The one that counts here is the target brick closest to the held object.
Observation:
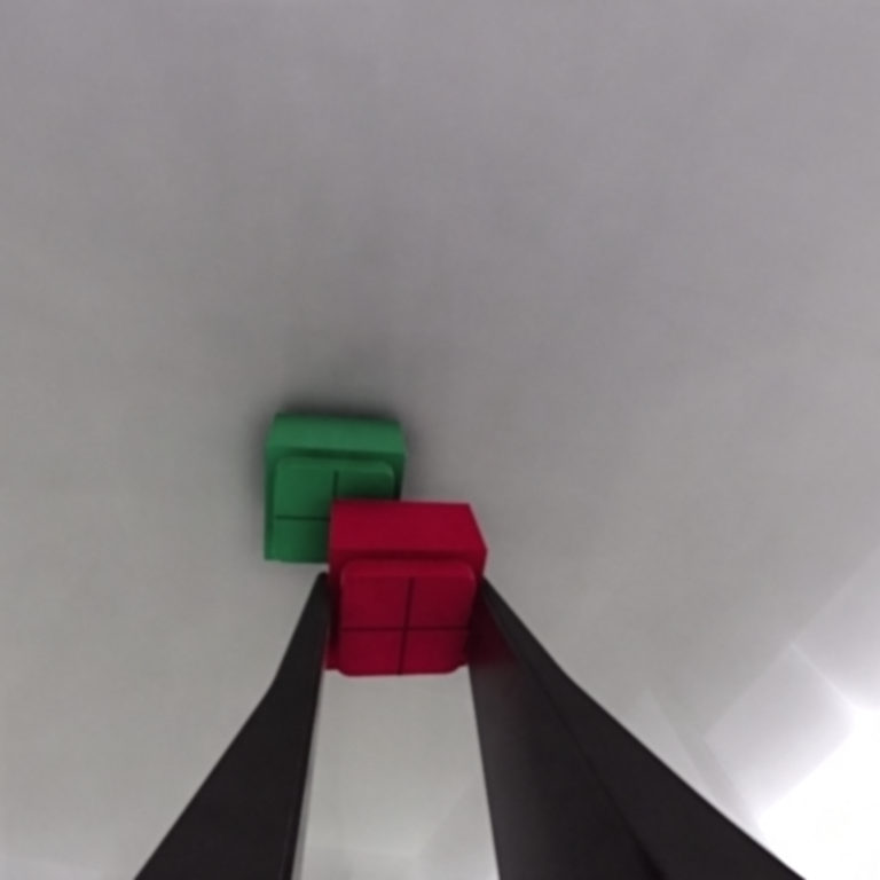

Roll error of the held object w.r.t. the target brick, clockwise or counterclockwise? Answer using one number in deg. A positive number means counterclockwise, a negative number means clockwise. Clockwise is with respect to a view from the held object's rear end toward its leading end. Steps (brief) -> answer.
Across its leading end, its midline runs from [329, 556] to [460, 558]
Matched to the target brick, that would run from [329, 555] to [460, 559]
So it's rolled about 1° counterclockwise
=> 1

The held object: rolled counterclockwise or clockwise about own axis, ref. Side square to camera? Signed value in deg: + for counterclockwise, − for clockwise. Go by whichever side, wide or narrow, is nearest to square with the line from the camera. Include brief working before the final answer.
Across its leading end, its midline runs from [329, 556] to [460, 558]
Square to the camera, that would run from [330, 567] to [460, 548]
So it's rolled about 11° clockwise
=> -11

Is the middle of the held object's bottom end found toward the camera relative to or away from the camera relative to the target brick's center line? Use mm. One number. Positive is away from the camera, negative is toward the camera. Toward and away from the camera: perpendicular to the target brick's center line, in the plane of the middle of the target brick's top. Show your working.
Leading end at [396, 557], target brick at [332, 519]
Gap along the axis ≈ 1.5 mm
Pushed straight on, it lands at [396, 553]
Its miss has a component of 39.2 px away from the camera
Scale that way ≈ 3.48 px/mm
Offset = 39.2 / 3.48 = 11.3 mm
=> 11.3
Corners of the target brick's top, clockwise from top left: [273, 465], [396, 471], [384, 567], [271, 565]
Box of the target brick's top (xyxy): [271, 465, 396, 567]
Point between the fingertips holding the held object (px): [396, 581]
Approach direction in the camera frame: [-0.16, -0.42, 0.89]
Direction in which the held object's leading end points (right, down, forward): [-0.15, -0.40, 0.90]
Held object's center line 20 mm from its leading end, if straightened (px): [404, 616]
